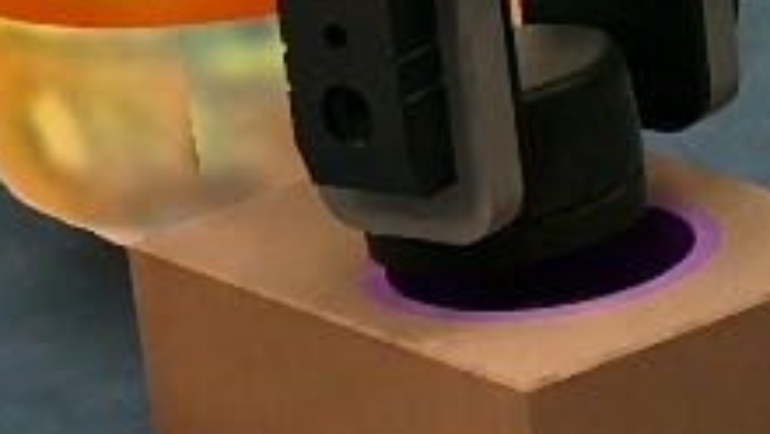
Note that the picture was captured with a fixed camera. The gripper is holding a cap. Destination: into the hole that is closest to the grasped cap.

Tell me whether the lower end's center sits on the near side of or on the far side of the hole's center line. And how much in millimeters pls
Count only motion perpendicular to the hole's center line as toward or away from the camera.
4 mm to the far side
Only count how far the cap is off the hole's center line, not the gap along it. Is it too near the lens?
No
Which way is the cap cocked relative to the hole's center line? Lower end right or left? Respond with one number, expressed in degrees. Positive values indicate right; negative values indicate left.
3.9
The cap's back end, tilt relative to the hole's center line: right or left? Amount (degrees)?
3.9 degrees left
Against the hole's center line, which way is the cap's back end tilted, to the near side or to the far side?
far side
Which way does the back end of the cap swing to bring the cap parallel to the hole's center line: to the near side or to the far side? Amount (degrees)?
2.9 degrees to the near side
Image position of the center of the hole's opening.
[540, 254]
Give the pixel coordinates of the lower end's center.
[509, 227]
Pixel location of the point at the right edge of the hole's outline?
[695, 234]
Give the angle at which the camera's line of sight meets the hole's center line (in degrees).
70.2
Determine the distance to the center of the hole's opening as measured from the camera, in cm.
84.3 cm
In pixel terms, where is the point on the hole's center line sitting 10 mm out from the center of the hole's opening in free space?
[528, 161]
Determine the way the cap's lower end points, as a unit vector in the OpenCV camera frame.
[0.20, 0.94, 0.27]
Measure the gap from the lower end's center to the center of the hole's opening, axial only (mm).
2
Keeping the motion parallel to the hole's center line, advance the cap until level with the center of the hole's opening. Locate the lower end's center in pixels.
[512, 245]
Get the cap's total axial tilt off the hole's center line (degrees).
4.8
